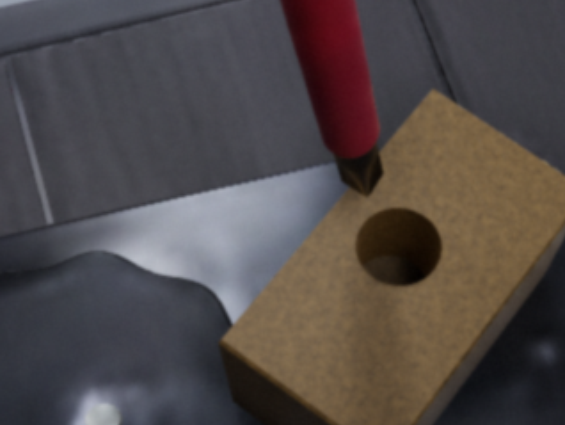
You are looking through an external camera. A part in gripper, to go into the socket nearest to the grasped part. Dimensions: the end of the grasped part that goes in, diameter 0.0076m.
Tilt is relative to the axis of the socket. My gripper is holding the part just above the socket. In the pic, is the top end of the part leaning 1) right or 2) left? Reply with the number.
2

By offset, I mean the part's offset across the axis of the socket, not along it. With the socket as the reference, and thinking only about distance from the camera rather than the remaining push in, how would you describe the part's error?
Further from the camera than the target

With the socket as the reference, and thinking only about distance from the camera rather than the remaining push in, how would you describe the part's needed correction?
Closer to the camera

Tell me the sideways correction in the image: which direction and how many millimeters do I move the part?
Right, 5.7 mm
